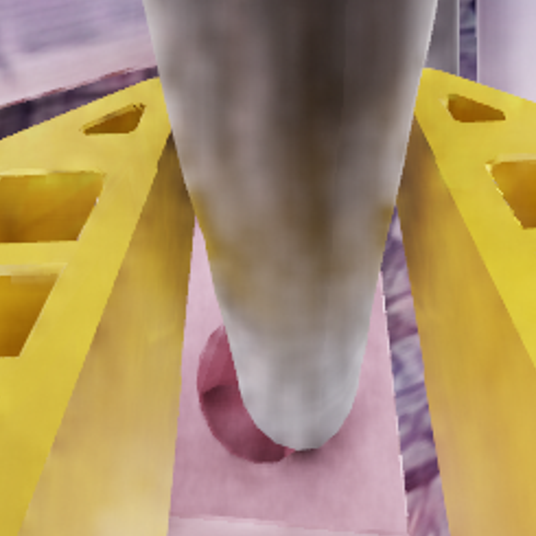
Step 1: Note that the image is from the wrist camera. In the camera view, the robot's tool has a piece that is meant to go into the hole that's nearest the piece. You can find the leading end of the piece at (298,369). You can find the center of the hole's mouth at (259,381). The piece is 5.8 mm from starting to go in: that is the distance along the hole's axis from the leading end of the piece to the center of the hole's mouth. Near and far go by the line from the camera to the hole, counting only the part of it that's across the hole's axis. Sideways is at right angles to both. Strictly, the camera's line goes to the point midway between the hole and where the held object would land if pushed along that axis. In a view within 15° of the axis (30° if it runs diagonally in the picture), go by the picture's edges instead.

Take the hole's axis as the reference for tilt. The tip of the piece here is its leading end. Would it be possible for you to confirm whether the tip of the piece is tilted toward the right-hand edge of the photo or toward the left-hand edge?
It is tilted toward the right-hand edge.
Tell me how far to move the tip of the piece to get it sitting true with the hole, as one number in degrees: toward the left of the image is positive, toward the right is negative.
6°
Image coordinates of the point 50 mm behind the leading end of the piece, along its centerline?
(296,285)
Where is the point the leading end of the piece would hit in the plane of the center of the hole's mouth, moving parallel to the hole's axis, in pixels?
(291,385)
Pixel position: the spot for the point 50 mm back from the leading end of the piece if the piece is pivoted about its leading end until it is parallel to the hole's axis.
(372,204)
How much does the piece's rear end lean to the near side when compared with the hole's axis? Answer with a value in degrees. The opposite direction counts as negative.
+18
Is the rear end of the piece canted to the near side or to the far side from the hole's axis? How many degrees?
near side, 18°
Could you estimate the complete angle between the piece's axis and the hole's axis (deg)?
19°
